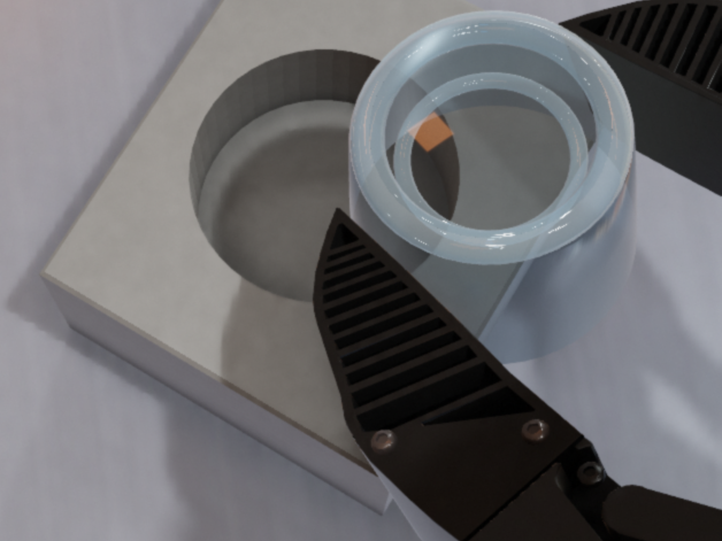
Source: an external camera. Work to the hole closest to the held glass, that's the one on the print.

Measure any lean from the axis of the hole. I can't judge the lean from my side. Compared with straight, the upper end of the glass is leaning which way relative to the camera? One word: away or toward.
away

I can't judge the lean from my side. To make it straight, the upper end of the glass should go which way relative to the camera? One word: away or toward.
toward

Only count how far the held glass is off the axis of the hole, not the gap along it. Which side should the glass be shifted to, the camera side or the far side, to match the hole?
The far side, 10.0 mm.

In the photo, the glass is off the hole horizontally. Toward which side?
The right side

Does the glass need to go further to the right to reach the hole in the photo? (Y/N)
N

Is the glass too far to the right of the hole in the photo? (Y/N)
Y

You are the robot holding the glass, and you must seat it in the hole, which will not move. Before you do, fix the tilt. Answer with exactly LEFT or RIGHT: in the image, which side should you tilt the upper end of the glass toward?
RIGHT
